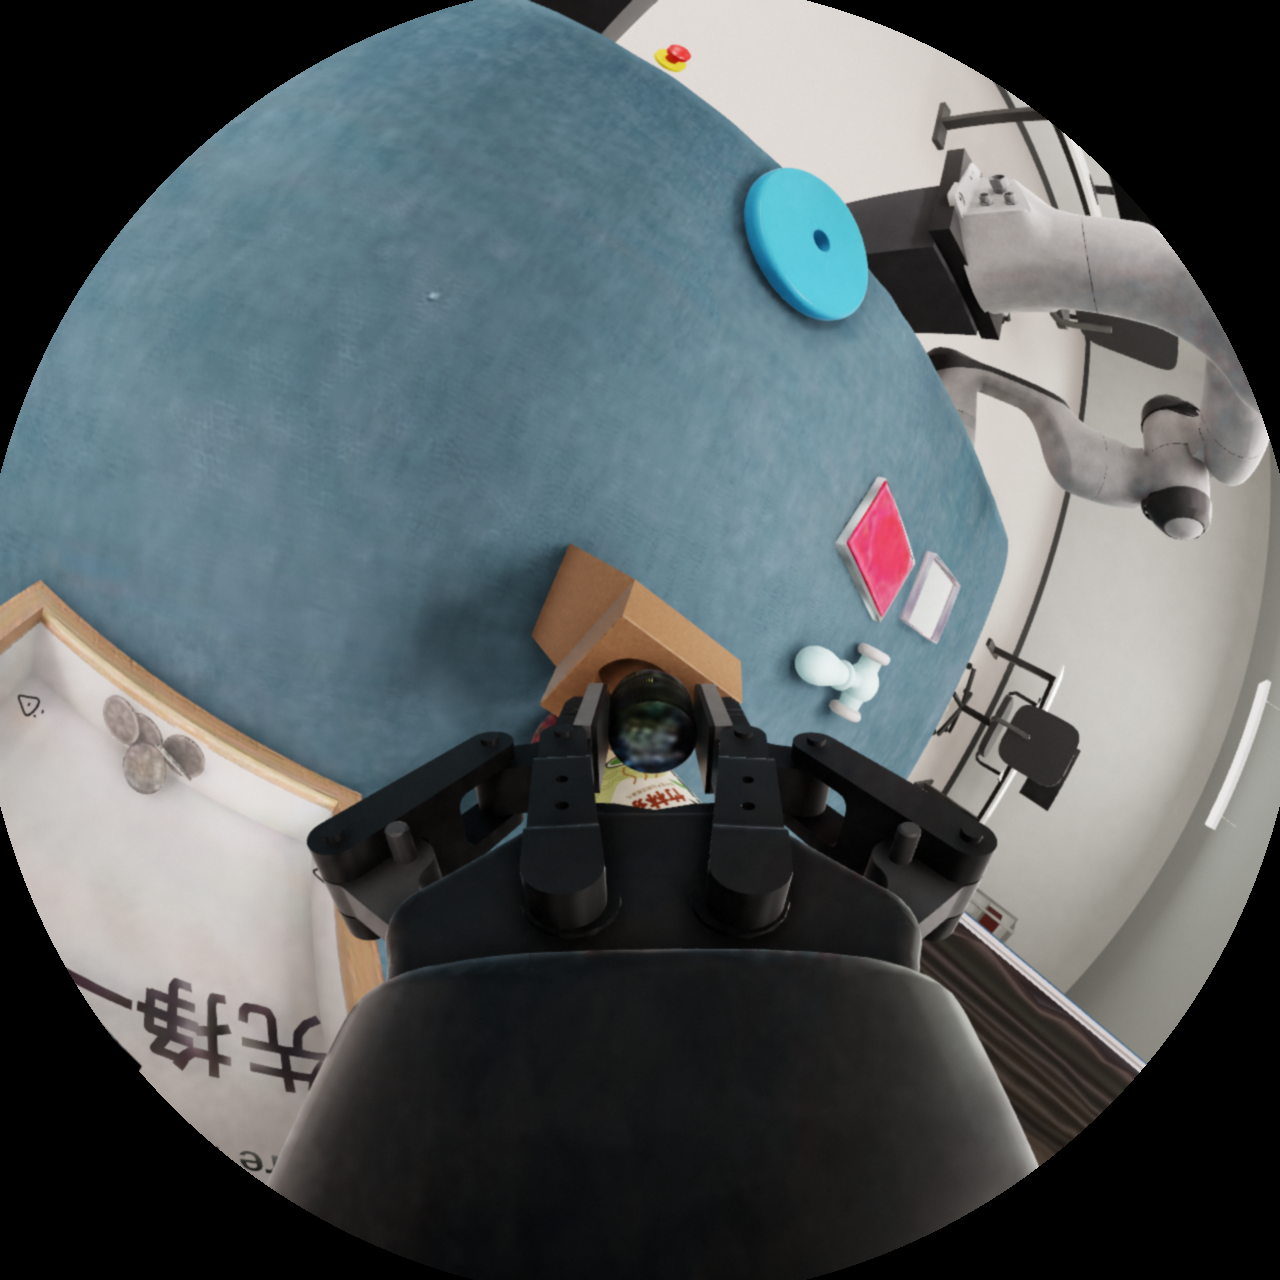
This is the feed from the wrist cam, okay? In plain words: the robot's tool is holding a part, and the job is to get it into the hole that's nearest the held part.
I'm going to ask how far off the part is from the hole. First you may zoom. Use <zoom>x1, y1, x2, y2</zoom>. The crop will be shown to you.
<zoom>530, 560, 770, 800</zoom>
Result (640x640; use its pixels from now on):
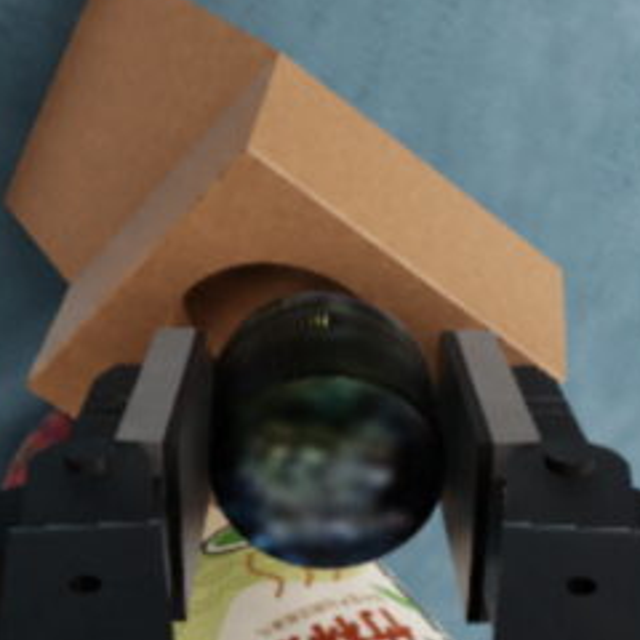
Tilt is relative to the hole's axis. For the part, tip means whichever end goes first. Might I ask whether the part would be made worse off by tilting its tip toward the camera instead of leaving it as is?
No
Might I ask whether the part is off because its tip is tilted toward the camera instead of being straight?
No
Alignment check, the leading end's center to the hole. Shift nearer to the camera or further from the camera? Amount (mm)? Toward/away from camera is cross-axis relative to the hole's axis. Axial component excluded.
Further, 3.1 mm
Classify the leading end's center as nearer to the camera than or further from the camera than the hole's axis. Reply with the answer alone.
Nearer
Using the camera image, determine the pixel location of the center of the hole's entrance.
(280, 361)
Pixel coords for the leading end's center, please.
(322, 388)
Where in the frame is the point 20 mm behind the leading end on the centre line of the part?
(327, 478)
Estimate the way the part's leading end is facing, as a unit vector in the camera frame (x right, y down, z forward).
[-0.01, -0.42, 0.91]
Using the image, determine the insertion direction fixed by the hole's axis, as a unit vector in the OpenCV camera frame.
[0.15, -0.57, 0.81]
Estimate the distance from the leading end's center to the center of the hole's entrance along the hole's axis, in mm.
6.9 mm
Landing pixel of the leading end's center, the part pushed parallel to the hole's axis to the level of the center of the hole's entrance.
(329, 354)
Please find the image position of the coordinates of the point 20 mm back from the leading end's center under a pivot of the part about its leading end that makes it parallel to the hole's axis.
(301, 498)
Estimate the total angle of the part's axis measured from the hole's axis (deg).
14°
